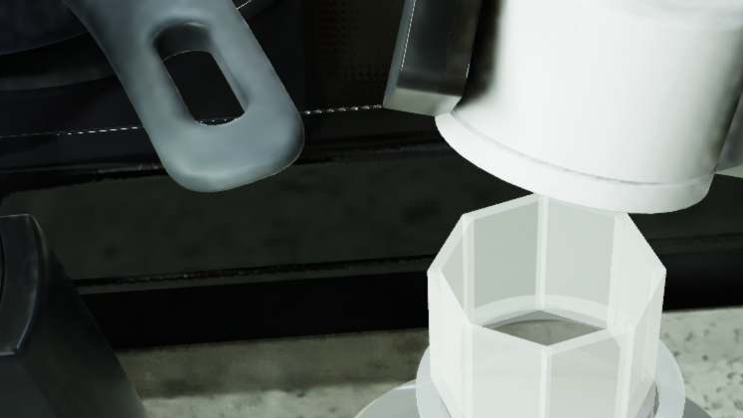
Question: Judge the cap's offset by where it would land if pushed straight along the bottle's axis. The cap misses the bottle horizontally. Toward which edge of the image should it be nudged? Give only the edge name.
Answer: left

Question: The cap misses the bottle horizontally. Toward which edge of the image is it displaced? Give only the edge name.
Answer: right

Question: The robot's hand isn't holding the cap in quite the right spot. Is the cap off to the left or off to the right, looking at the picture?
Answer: It's off to the right.

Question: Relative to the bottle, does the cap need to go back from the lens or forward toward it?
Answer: Forward toward the lens, 9.1 mm.

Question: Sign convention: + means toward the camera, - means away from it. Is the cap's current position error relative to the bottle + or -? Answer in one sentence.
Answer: The error is -.

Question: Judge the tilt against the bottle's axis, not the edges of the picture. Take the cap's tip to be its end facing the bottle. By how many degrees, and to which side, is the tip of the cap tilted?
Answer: 14° to the left

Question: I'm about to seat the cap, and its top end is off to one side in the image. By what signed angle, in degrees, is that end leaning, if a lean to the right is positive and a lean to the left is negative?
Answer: 14°

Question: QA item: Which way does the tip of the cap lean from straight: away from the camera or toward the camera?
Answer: The tip leans 18° toward the camera.

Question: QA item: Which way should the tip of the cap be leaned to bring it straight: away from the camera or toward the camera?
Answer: The tip should be leaned 18° away from the camera.

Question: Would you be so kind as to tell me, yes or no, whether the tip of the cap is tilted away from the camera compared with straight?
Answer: No
